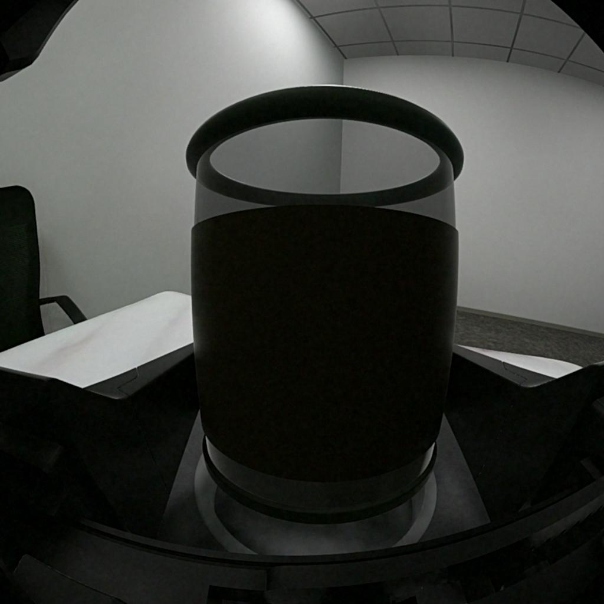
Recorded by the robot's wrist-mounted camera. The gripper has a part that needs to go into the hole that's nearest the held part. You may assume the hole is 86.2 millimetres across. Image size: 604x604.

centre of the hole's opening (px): [317, 470]
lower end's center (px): [319, 444]
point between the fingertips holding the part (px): [317, 354]
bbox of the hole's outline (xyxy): [207, 407, 424, 569]
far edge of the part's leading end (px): [325, 401]
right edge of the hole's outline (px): [422, 473]
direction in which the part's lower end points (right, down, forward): [-0.01, 1.00, 0.07]
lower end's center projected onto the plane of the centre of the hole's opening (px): [317, 470]
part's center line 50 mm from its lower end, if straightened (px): [331, 317]
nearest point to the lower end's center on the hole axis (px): [320, 445]

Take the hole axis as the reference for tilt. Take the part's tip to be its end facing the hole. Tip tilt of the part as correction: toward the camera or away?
As correction, the tip should be tilted 13° away from the camera.

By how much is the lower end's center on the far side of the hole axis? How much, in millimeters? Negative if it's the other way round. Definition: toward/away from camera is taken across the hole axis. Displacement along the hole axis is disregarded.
0.3

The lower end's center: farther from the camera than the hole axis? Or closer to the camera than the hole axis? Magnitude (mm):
farther, 0.3 mm
